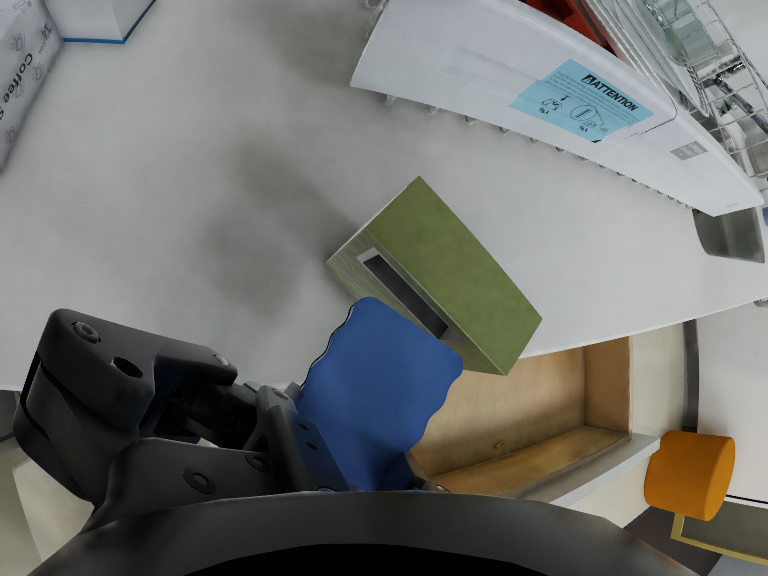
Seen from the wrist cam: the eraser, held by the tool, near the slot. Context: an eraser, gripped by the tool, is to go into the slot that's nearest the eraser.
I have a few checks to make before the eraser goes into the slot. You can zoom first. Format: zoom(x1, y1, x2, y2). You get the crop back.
zoom(310, 200, 580, 470)
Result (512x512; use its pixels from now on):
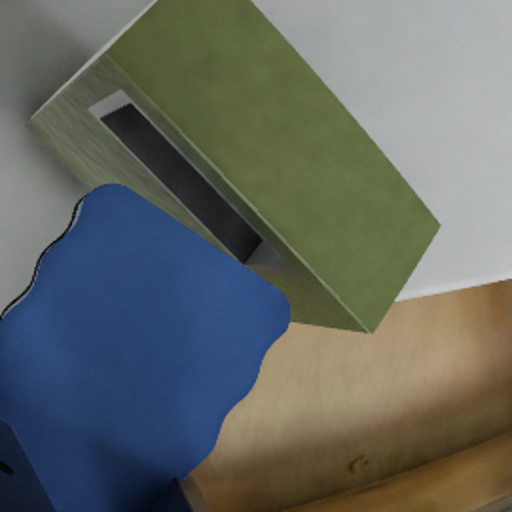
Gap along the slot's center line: 10.5 mm
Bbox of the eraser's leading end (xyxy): [104, 174, 294, 296]
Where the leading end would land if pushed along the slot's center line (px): (223, 205)
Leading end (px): (195, 239)

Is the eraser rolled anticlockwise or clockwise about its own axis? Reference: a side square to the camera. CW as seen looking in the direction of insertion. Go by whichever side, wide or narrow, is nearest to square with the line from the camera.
Clockwise
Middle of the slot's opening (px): (191, 190)
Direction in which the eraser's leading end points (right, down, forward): [0.54, -0.81, 0.20]

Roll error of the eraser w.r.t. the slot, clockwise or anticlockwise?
Anticlockwise

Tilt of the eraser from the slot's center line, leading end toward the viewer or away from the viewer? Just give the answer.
Toward

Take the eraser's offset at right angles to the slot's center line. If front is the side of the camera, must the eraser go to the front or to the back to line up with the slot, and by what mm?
To the back, 6.2 mm.
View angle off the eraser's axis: 81°
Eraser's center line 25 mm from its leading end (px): (134, 334)

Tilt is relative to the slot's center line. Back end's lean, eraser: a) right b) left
a

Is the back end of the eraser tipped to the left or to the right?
right
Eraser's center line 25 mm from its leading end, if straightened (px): (123, 325)
